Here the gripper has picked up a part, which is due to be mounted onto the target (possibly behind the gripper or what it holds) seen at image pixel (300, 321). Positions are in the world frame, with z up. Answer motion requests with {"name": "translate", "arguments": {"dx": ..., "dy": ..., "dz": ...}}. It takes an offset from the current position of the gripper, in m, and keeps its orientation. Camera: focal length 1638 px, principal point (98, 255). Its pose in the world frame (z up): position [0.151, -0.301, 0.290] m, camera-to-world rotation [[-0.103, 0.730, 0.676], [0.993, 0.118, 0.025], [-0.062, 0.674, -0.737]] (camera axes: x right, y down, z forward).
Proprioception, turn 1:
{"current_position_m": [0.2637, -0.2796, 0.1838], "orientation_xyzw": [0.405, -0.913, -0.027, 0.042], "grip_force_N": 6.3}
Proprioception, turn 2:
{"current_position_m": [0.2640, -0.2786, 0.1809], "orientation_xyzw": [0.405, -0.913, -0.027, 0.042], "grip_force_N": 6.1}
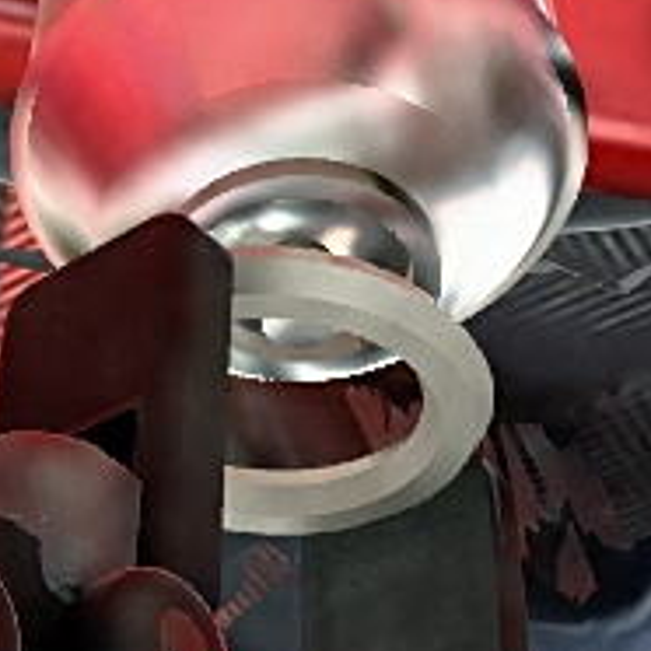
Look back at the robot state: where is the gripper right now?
[0.2640, -0.2786, 0.1809]

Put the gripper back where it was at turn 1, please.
{"name": "translate", "arguments": {"dx": -0.0003, "dy": -0.0010, "dz": 0.0029}}

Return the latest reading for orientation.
[0.405, -0.913, -0.027, 0.042]
